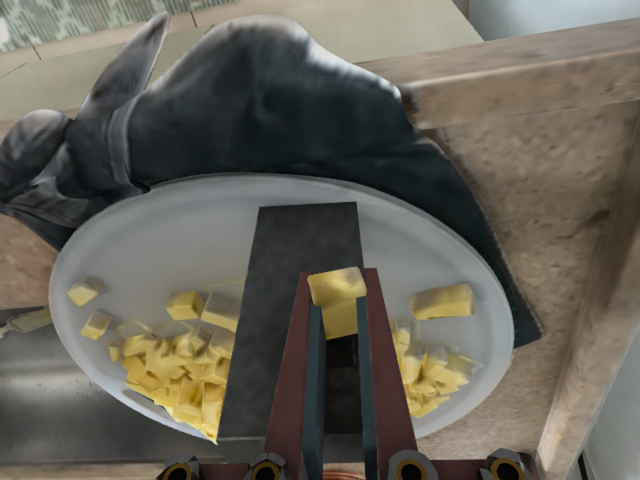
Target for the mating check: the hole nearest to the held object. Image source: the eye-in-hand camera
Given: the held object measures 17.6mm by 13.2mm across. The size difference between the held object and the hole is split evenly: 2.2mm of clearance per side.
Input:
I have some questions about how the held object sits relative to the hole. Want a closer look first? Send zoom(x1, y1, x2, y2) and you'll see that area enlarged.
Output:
zoom(260, 250, 420, 410)
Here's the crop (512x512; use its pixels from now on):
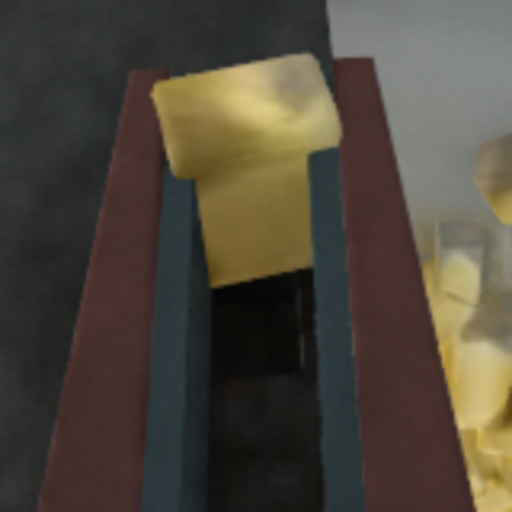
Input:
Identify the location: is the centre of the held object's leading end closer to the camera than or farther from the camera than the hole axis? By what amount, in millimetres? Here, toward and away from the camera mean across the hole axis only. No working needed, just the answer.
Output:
farther, 4.3 mm
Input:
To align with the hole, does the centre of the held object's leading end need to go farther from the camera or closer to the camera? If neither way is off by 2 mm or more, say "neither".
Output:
closer
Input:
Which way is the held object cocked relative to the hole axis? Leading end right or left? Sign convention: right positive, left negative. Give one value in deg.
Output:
0
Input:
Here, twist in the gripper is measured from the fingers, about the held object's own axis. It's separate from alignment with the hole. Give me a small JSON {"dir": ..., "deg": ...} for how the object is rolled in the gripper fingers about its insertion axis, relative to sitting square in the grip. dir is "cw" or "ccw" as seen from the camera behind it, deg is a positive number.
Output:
{"dir": "ccw", "deg": 14}
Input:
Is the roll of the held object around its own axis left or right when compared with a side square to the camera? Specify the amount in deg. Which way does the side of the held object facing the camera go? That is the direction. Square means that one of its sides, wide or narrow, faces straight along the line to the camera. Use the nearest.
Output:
right, 12°
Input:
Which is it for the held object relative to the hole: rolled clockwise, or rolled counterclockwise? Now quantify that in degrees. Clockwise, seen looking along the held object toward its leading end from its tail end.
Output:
counterclockwise, 12°
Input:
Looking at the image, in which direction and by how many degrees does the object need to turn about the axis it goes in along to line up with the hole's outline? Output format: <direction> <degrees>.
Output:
clockwise 12
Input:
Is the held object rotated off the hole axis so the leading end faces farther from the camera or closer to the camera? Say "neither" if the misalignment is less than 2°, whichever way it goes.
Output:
neither
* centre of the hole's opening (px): [200, 308]
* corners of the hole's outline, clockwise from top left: [105, 248], [295, 240], [305, 374], [97, 382]
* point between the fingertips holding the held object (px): [257, 153]
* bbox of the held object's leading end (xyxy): [162, 170, 348, 297]
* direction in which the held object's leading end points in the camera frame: [0.06, 0.76, 0.65]
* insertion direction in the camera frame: [0.07, 0.76, 0.65]
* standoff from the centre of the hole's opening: 7.4 mm
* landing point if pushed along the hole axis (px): [255, 272]
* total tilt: 0°
